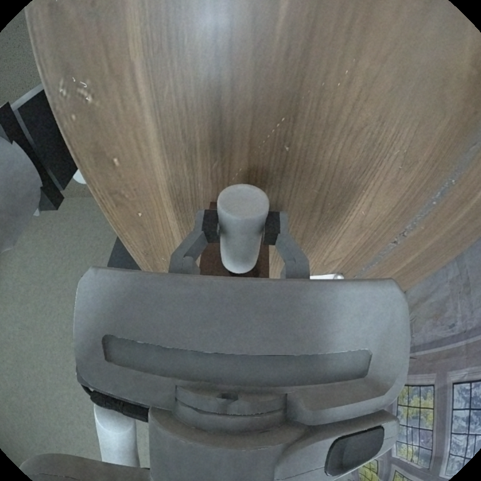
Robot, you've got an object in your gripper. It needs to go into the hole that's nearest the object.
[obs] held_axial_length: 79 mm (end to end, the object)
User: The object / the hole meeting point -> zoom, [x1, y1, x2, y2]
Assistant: [170, 170, 330, 330]
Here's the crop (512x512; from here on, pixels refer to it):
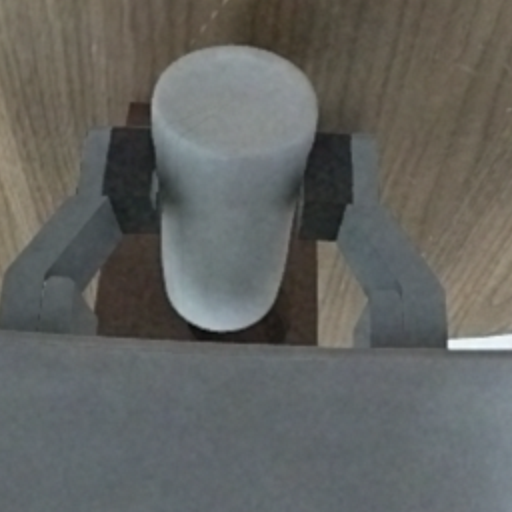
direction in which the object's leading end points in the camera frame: [-0.04, 0.52, 0.86]
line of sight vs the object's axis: 26°

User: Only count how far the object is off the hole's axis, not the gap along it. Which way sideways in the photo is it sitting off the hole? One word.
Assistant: left

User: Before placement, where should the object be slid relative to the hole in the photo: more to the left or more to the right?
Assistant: It should be slid more to the right.
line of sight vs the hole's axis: 26°

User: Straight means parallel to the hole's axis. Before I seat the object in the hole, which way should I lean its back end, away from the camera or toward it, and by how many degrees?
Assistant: Away from the camera, by 2 degrees.

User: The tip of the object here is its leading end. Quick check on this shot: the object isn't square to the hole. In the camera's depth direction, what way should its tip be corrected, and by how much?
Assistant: Toward the camera, 2°
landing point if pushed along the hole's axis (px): [219, 310]
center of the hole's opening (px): [239, 312]
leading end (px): [221, 284]
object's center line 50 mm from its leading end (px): [229, 184]

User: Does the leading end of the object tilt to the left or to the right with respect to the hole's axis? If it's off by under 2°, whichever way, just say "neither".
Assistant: neither

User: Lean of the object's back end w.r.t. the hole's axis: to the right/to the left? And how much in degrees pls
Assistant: 0°
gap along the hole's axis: 17 mm
